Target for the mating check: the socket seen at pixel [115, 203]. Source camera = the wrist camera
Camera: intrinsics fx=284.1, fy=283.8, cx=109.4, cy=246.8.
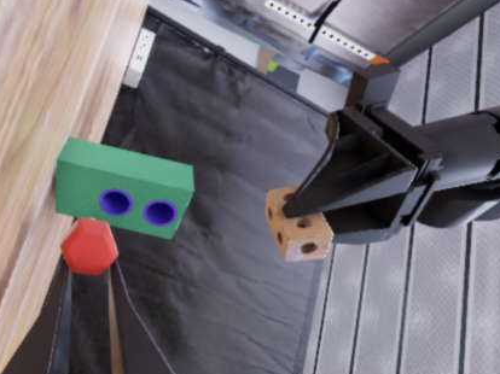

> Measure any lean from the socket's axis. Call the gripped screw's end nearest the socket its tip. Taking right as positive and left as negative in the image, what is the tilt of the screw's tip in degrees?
-7°

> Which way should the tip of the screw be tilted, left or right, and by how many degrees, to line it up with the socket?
Right, 7 degrees

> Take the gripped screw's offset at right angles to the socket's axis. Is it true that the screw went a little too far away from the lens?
Yes

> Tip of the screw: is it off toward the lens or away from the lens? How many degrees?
Away from the lens, 27°

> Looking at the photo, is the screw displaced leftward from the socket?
Yes

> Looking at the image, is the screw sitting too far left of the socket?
Yes
